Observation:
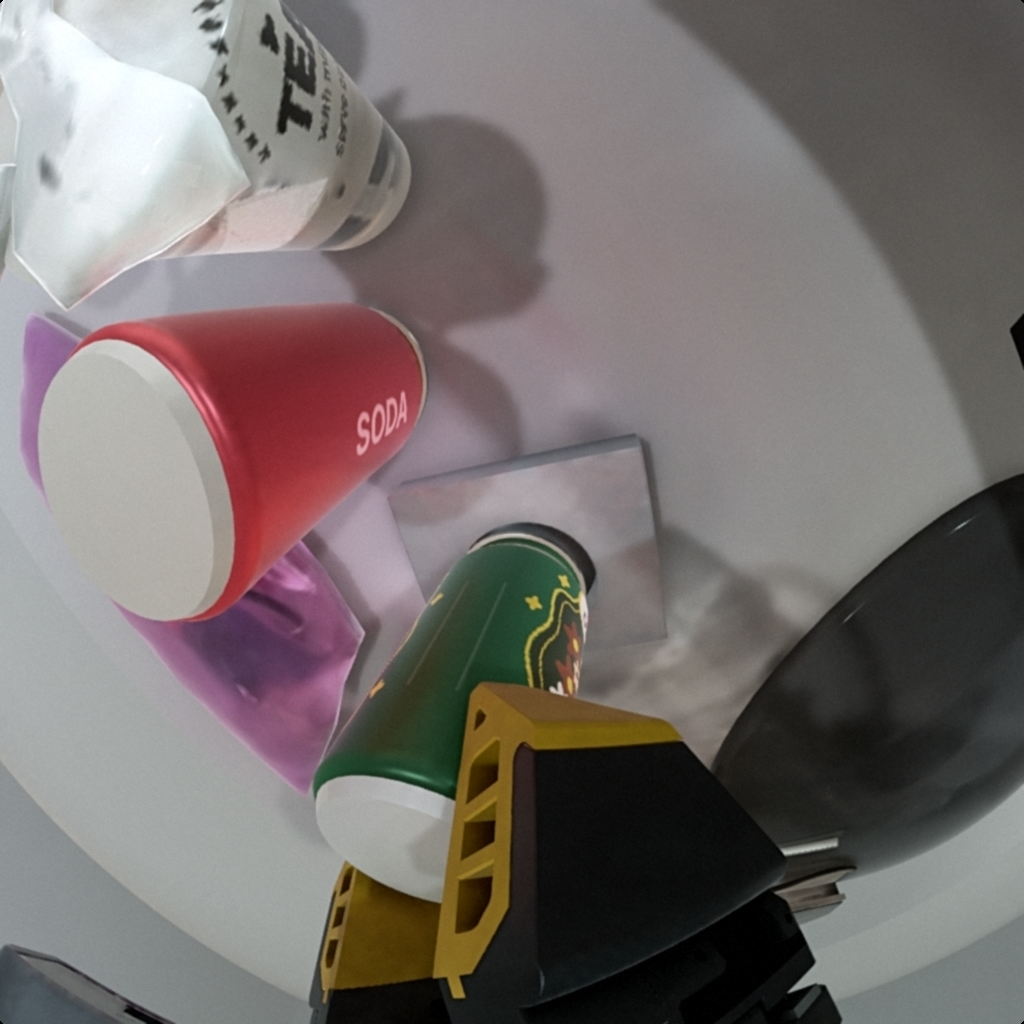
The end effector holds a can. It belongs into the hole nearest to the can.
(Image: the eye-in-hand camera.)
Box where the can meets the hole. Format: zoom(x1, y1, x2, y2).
zoom(260, 290, 810, 840)
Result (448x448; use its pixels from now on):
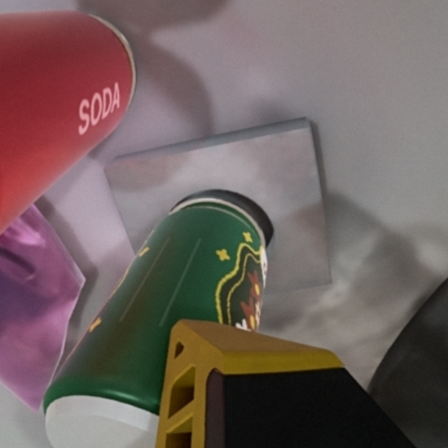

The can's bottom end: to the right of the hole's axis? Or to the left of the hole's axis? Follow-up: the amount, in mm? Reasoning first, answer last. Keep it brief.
Leading end at (212,244), hole at (218,240)
Gap along the axis ≈ 3.9 mm
Pushed straight in, it lands at (213,240)
Its miss has a component of 5.0 px to the left
Scale that way ≈ 1.98 px/mm
Offset = 5.0 / 1.98 = 2.5 mm
Answer: 2.5 mm left

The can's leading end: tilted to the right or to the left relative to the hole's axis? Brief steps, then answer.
Leading end at (212,244)
50 mm back along its center line: (187,307)
If it were straight, that would be at (199,311)
The difference has a component of 11.9 px to the left
At about 2.54 px/mm, that's 11.9 / 2.54 = 4.7 mm
Its tail end leans asin(4.7 / 50) = 5° that way, so its leading end points to the right
Answer: Right
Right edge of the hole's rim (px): (273,250)
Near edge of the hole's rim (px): (227,190)
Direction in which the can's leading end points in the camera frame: [0.21, -0.37, 0.91]
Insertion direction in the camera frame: [0.12, -0.39, 0.91]
